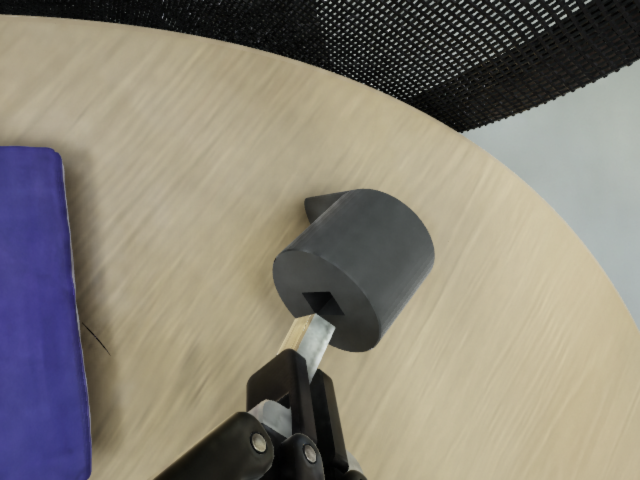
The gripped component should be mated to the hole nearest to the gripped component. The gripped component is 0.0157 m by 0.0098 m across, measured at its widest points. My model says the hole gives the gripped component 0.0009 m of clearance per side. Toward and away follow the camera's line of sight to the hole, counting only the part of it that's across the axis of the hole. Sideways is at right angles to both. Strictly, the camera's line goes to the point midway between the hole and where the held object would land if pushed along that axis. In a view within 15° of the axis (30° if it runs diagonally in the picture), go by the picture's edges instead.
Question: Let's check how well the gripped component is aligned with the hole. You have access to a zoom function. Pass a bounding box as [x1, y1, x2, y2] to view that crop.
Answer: [280, 250, 380, 350]
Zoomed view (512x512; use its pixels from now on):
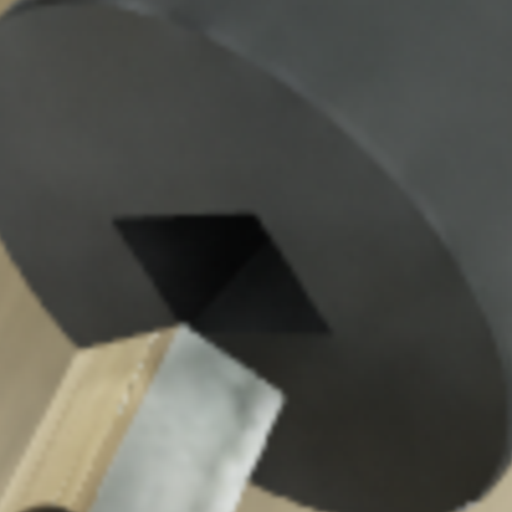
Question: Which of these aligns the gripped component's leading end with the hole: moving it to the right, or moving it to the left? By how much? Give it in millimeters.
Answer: left, 2.5 mm
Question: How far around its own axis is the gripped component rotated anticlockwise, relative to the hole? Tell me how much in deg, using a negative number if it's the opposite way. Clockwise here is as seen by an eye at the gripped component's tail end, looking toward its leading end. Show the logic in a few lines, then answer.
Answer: Across its leading end, its midline runs from (130,333) to (229,404)
Matched to the hole, that would run from (138,331) to (221,405)
So it's rolled about 12° anticlockwise
=> +12
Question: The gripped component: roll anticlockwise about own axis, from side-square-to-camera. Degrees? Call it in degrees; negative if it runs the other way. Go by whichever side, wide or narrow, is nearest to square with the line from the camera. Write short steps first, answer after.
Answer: Across its leading end, its midline runs from (130,333) to (229,404)
Square to the camera, that would run from (121,339) to (239,398)
So it's rolled about 24° clockwise
=> -24
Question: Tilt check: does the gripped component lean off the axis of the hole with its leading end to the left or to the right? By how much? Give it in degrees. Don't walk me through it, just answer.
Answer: left, 15°
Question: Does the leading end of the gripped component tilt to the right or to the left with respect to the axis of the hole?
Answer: left
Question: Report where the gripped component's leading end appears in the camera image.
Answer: (180,369)
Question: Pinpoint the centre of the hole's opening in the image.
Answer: (218,275)
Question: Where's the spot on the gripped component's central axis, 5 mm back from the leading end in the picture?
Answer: (152,427)
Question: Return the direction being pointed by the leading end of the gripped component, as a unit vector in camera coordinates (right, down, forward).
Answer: [0.40, -0.76, 0.51]
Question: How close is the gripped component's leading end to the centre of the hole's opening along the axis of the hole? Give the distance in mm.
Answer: 8.3 mm
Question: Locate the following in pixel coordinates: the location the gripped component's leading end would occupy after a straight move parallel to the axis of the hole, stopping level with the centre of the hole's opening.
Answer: (244,296)
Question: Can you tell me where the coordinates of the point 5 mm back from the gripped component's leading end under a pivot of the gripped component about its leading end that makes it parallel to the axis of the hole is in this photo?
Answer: (140,414)
